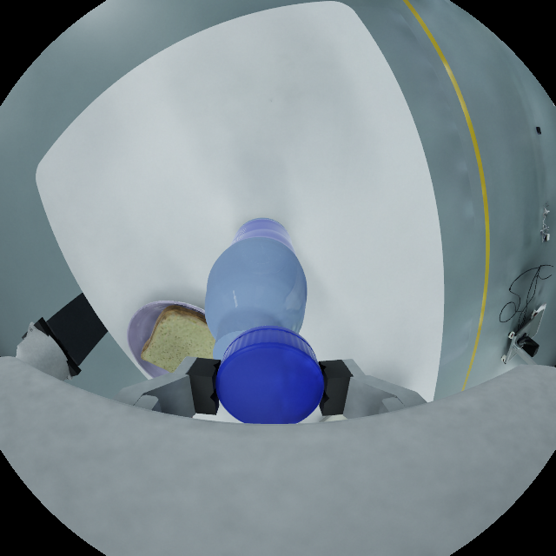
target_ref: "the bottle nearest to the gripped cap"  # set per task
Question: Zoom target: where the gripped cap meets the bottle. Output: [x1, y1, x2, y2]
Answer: [140, 290, 340, 490]
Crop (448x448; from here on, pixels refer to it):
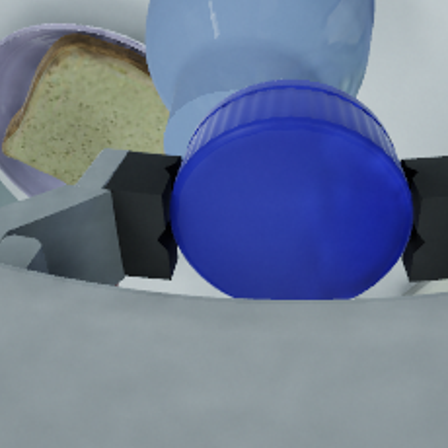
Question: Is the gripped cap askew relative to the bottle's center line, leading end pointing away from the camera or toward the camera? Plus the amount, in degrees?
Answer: Away, 17°
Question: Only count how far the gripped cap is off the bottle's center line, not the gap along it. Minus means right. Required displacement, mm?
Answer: 8.6 mm
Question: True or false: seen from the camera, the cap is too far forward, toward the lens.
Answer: True
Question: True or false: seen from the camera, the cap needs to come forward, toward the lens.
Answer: False
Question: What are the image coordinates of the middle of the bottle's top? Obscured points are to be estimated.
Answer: (247, 156)
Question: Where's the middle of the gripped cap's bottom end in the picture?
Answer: (290, 177)
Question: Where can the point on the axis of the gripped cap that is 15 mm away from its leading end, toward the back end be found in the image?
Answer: (290, 219)
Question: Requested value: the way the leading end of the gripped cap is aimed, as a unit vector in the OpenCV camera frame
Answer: [-0.03, -0.10, 0.99]
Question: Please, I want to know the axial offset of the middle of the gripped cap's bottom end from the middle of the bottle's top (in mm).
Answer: 7.4 mm
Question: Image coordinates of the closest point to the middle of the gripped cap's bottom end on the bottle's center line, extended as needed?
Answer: (245, 182)
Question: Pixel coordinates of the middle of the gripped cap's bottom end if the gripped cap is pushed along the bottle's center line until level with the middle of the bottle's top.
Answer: (290, 151)
